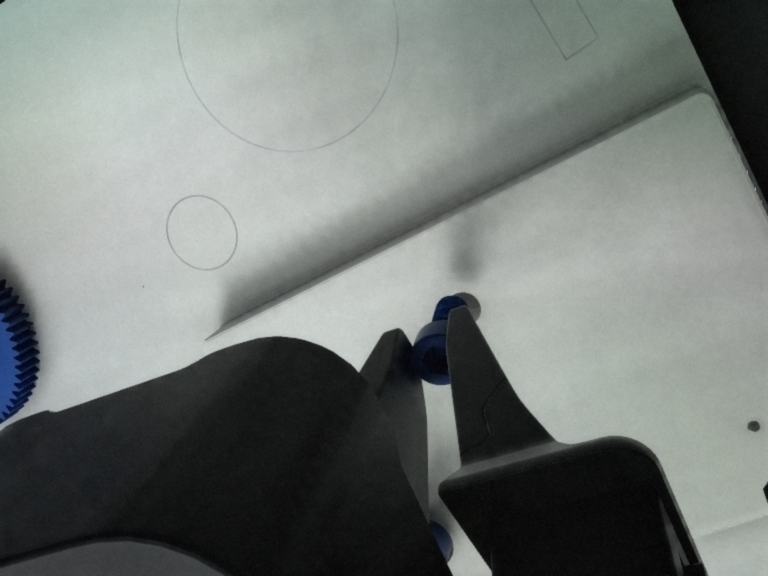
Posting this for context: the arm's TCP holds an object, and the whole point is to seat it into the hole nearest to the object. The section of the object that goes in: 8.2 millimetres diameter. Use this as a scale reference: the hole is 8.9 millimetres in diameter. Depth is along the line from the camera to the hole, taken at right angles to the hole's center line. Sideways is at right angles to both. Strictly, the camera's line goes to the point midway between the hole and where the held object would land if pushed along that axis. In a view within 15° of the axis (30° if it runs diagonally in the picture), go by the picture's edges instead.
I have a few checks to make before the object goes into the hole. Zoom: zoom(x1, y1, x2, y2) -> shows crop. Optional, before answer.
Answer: zoom(370, 240, 510, 380)
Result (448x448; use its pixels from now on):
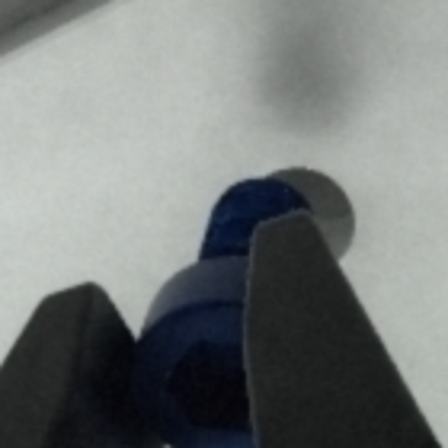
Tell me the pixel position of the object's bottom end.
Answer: [263, 223]
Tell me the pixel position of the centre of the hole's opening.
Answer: [298, 221]
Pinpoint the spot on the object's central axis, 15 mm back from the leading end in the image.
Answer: [240, 302]
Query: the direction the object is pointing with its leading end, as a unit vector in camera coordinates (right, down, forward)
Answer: [0.18, -0.36, 0.91]
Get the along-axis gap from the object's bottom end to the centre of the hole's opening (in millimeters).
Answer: 8.3
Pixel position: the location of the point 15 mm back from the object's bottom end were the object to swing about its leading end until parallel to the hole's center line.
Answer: [228, 287]
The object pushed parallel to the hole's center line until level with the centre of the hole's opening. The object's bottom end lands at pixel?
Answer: [280, 191]
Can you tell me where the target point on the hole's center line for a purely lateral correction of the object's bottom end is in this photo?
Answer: [282, 254]
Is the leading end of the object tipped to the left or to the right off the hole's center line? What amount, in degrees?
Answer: 5° left
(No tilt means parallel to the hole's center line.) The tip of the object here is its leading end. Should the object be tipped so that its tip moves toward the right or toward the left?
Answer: Its tip should move toward the right.
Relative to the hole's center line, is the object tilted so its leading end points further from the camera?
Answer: no
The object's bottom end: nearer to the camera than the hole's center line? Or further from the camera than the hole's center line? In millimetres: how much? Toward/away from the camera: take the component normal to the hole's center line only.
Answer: 1.6 mm nearer
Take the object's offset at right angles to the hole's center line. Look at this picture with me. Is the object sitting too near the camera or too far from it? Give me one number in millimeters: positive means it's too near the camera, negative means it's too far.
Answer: +1.6 mm
